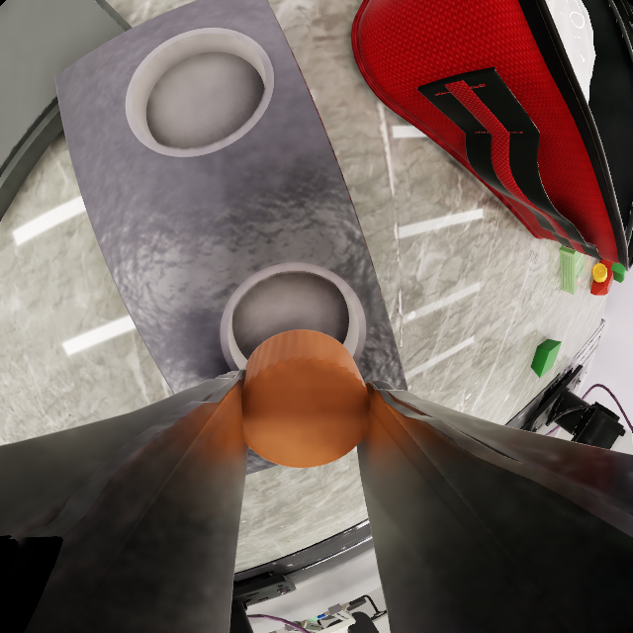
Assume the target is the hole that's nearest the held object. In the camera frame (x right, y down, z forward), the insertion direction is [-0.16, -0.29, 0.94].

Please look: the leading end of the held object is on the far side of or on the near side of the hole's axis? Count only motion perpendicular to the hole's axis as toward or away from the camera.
Far side
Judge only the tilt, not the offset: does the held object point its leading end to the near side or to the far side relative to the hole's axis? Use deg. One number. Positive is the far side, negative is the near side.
+1
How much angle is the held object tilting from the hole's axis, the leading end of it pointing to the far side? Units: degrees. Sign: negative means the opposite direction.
+1
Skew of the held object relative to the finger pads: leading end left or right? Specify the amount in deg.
1° left
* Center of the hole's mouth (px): [294, 337]
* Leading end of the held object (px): [300, 384]
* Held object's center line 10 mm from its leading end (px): [303, 407]
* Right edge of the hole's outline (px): [358, 322]
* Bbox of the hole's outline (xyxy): [228, 271, 358, 393]
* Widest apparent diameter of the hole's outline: 131 px
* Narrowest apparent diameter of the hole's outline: 122 px
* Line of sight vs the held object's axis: 29°
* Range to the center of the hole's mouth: 7.1 cm
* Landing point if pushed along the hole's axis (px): [300, 380]
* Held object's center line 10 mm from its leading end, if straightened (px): [306, 407]
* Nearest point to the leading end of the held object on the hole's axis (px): [295, 340]
